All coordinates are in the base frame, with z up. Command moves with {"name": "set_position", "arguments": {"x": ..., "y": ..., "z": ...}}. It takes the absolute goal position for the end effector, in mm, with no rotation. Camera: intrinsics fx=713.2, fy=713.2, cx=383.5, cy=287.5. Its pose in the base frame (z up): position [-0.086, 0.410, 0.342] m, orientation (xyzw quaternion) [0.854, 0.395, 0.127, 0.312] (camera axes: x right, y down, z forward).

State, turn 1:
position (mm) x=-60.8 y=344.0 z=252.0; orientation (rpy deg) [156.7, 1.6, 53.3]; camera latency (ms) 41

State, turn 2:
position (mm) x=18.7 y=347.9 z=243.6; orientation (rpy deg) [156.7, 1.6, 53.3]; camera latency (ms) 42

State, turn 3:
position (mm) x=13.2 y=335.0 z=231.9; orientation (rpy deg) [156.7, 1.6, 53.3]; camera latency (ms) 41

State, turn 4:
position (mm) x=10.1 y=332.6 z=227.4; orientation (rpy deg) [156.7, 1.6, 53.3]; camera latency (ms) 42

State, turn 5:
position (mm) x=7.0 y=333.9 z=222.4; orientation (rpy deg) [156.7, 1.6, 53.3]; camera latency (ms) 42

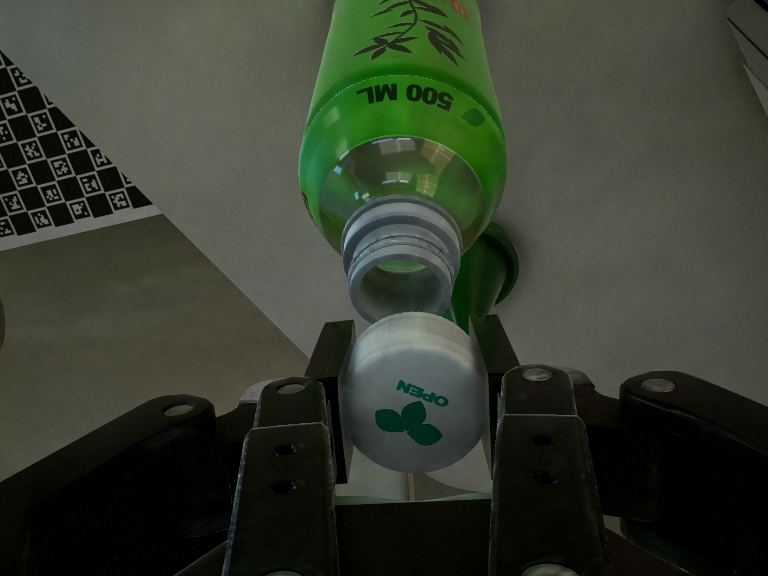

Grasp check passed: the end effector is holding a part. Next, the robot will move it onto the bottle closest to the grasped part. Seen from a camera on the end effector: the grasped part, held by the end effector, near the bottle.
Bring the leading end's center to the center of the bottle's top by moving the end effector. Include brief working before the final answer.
Now at x=7.0 y=333.9 z=222.4
Move by x=-2.2 y=-2.4 z=-26.7
x: 7.0 - 2.2 = 4.8
y: 333.9 - 2.4 = 331.5
z: 222.4 - 26.7 = 195.7
So: {"name": "set_position", "arguments": {"x": 4.8, "y": 331.5, "z": 195.7}}
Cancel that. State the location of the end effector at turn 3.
x=13.2 y=335.0 z=231.9
